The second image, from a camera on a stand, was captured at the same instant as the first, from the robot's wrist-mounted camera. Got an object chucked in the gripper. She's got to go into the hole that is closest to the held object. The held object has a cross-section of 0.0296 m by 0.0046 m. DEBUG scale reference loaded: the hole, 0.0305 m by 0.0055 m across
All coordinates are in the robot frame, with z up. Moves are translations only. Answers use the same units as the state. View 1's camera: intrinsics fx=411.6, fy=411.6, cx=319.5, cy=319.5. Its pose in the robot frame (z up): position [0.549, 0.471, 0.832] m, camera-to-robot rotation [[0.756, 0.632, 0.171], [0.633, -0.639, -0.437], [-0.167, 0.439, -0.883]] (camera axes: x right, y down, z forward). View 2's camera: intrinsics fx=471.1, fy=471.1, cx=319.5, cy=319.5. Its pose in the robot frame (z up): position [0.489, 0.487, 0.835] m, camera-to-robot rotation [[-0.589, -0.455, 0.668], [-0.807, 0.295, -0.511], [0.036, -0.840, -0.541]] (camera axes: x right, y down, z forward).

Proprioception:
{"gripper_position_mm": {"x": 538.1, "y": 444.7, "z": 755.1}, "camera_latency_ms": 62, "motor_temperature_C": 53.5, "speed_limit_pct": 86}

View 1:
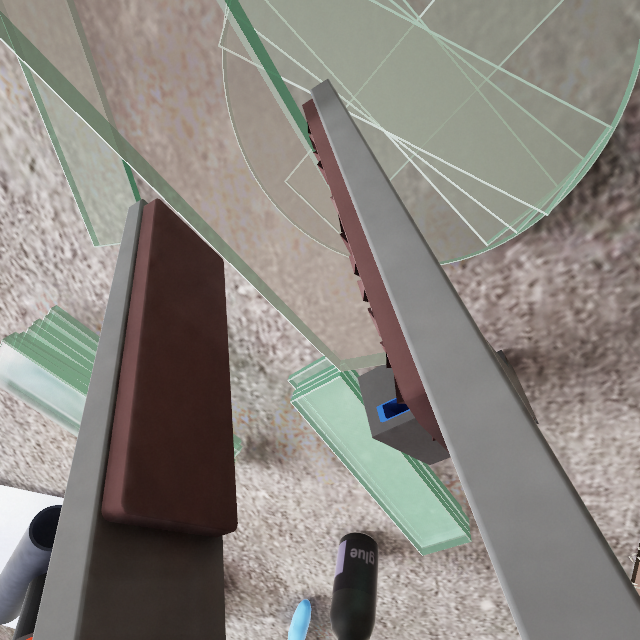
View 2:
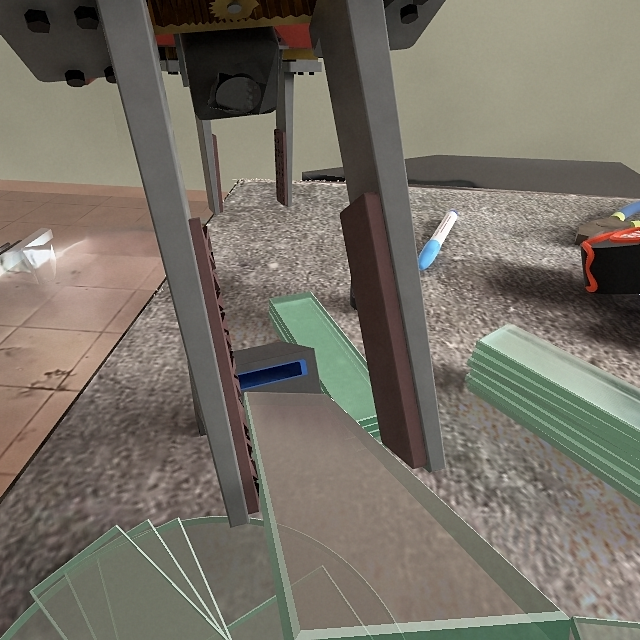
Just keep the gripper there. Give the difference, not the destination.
{"x": 0.0, "y": 0.0, "z": 0.0}
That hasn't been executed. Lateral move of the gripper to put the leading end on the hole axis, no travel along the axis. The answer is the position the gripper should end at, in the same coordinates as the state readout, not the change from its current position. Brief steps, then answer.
Now at {"x": 538.1, "y": 444.7, "z": 755.1}
Move by {"x": 3.2, "y": 0.8, "z": 5.0}
x: 538.1 + 3.2 = 541.3
y: 444.7 + 0.8 = 445.5
z: 755.1 + 5.0 = 760.1
Answer: {"x": 541.3, "y": 445.5, "z": 760.1}
